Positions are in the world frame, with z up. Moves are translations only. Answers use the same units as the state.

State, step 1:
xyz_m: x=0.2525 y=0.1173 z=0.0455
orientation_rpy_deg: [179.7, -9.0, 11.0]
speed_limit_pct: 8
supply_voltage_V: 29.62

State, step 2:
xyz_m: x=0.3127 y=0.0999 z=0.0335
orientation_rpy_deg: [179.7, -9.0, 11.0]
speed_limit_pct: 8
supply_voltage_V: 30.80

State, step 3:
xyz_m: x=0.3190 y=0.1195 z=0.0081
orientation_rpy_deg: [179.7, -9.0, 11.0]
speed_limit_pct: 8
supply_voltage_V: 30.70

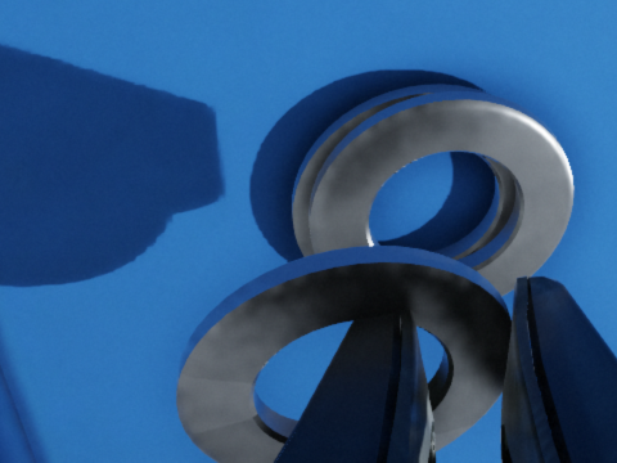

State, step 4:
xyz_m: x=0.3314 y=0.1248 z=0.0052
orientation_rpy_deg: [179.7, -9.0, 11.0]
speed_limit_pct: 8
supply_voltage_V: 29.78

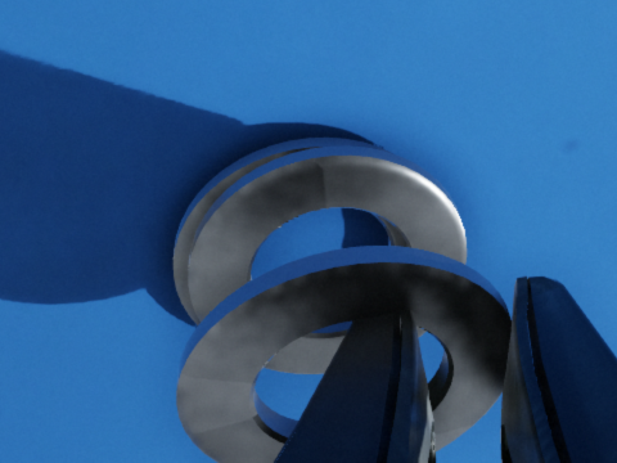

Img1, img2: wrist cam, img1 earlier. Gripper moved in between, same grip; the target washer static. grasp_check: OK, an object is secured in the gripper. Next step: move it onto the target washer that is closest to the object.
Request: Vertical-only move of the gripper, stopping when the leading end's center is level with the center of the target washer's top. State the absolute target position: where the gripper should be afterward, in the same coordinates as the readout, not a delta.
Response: x=0.3314 y=0.1248 z=-0.0130
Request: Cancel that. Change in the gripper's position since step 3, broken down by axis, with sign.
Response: x=0.0124 y=0.0053 z=-0.0029
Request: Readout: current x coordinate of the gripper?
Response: 0.3314 m
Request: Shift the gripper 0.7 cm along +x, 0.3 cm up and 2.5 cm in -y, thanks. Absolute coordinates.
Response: x=0.3384 y=0.0998 z=0.0082
